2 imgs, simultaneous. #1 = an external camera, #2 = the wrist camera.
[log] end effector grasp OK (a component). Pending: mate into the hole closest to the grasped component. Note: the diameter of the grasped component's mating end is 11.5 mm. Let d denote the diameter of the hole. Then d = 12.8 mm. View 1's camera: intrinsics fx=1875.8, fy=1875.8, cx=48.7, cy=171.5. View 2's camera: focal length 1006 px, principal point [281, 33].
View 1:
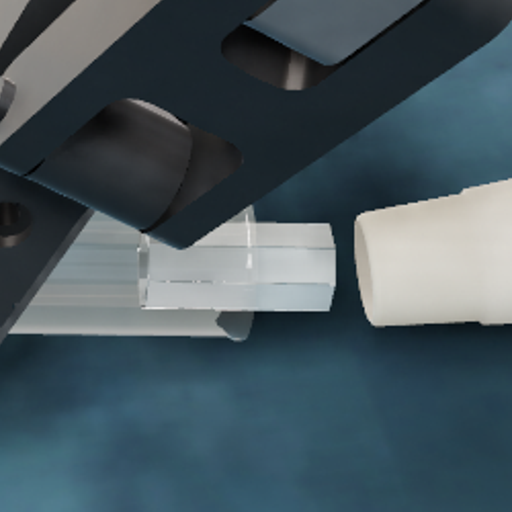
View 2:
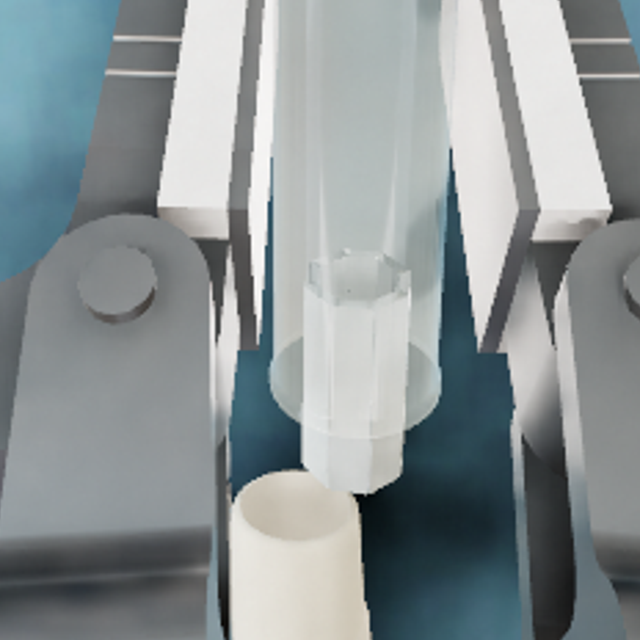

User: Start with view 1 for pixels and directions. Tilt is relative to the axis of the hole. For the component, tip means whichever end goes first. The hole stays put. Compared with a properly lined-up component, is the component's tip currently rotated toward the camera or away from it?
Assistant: The tip is rotated 6.4° away from the camera.
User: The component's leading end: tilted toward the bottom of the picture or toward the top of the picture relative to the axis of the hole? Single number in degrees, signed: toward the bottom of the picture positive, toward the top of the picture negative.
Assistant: 7.9
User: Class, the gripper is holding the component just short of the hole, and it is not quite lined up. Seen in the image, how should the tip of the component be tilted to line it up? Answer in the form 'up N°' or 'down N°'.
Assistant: up 7.9°
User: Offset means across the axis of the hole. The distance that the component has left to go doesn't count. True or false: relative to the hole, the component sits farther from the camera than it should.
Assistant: True
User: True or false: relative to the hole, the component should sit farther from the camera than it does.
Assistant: False
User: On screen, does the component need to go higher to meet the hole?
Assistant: No
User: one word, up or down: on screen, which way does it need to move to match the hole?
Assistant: down
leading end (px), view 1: [325, 267]
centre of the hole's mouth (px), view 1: [363, 270]
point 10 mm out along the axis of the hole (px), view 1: [286, 280]
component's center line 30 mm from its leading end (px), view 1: [101, 264]
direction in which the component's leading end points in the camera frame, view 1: [1.00, 0.02, 0.08]
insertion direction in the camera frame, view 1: [0.99, -0.13, -0.02]
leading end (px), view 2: [353, 455]
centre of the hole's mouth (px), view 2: [295, 504]
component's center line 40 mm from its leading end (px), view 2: [360, 150]
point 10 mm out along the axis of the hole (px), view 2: [296, 424]
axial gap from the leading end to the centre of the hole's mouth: 4.0 mm
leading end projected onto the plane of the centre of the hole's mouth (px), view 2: [352, 486]
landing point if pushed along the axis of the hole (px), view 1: [355, 264]
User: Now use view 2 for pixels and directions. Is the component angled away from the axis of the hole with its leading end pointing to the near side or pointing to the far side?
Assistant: far side
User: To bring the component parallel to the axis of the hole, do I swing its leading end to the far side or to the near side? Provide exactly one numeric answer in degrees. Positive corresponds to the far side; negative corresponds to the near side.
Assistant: -10.2
